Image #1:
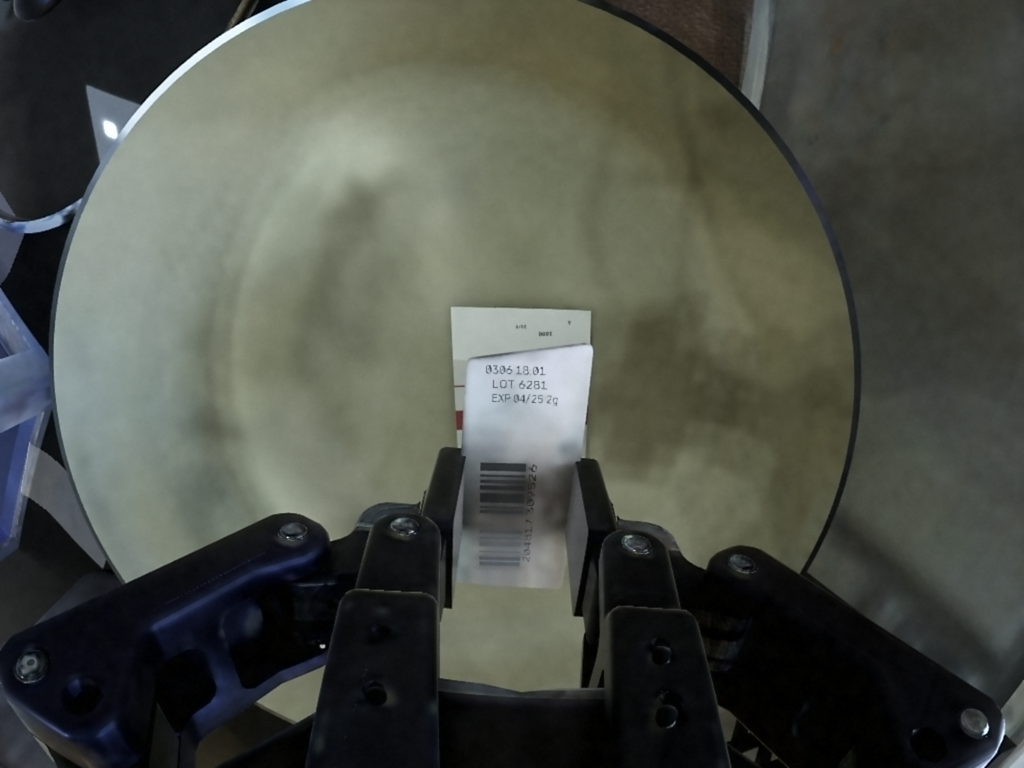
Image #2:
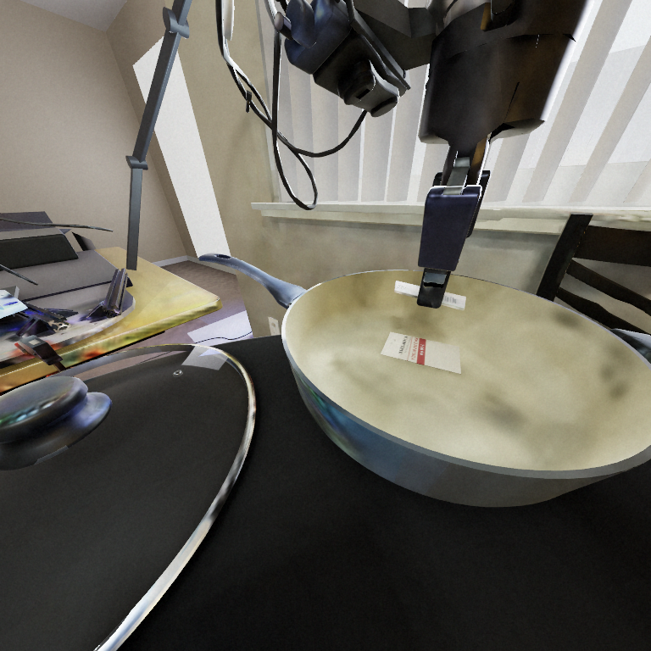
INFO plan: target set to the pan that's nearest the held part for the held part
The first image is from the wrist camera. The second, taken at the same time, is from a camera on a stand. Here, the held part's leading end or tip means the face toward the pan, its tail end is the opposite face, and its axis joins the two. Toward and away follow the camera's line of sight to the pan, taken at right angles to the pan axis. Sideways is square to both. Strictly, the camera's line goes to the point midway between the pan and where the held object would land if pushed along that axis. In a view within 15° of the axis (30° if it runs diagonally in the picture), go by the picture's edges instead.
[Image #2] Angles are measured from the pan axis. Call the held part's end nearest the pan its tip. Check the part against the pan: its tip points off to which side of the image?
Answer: Left
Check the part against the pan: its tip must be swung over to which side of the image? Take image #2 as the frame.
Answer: Right
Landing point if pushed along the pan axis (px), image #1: (515, 465)
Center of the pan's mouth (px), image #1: (409, 479)
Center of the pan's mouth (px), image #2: (427, 314)
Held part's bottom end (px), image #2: (426, 295)
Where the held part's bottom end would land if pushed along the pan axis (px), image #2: (425, 301)
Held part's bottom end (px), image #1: (516, 478)
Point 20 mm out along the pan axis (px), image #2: (432, 295)
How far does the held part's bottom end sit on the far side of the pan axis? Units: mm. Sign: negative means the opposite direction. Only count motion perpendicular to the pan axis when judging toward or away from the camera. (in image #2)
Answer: 28.3
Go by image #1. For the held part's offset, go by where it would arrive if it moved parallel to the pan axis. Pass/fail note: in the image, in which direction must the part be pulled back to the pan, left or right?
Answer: Left
